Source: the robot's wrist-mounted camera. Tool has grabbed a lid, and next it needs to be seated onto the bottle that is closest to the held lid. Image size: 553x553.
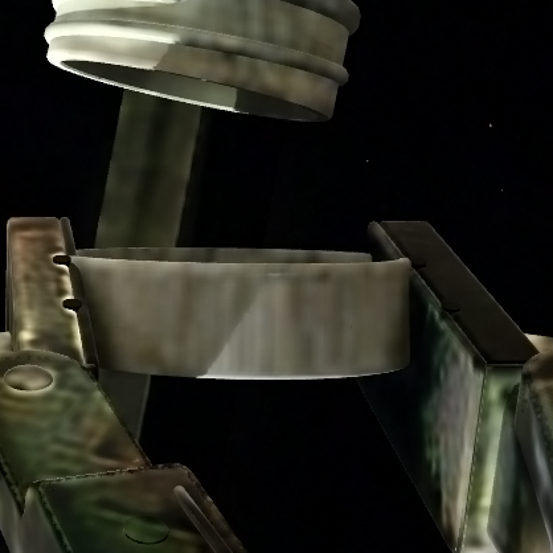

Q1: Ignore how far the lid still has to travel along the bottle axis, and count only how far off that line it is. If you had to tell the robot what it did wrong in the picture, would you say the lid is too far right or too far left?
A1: I'd say it's too far right.
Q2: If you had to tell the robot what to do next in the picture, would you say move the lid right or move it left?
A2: I'd say move it left.
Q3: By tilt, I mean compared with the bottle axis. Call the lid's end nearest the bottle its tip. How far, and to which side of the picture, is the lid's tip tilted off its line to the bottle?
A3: 12° to the left
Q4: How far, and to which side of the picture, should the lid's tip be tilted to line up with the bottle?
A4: 12° to the right
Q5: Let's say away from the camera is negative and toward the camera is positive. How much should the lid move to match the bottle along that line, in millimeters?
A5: -5.6 mm
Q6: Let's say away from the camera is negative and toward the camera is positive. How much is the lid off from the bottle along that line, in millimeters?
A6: +5.6 mm
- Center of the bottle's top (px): (187, 90)
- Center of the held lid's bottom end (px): (229, 254)
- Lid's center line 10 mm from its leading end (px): (230, 343)
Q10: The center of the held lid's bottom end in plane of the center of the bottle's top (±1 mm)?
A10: No
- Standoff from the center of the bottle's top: 18.0 mm
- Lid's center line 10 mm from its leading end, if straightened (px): (211, 341)
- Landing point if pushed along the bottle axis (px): (261, 101)
